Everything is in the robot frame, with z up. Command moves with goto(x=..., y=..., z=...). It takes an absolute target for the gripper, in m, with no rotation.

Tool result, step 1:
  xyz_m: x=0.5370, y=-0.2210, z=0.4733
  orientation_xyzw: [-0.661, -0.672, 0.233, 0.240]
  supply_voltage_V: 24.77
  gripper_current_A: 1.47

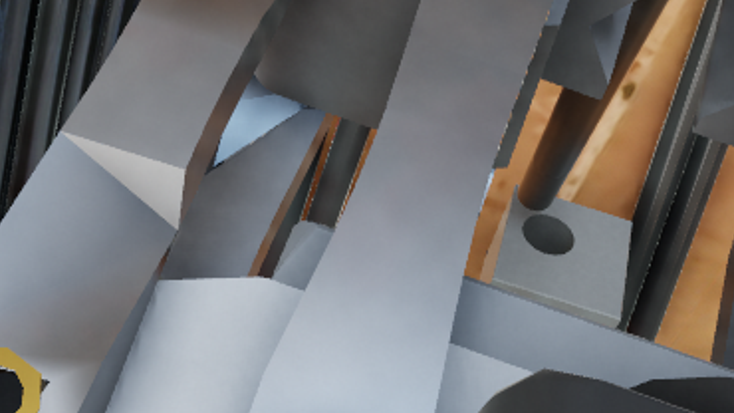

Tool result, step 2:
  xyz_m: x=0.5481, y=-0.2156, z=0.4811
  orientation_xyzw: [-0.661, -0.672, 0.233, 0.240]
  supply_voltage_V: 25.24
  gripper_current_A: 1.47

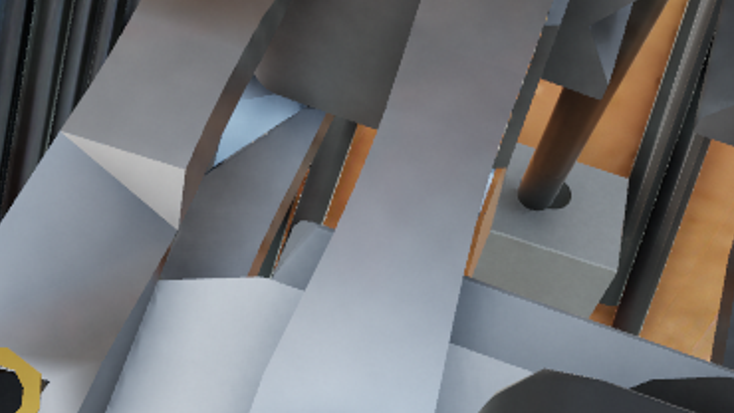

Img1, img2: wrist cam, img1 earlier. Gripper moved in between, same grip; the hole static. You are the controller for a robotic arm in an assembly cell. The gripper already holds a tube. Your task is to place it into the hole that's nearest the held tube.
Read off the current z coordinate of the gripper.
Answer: 0.4811
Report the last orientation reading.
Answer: [-0.661, -0.672, 0.233, 0.240]
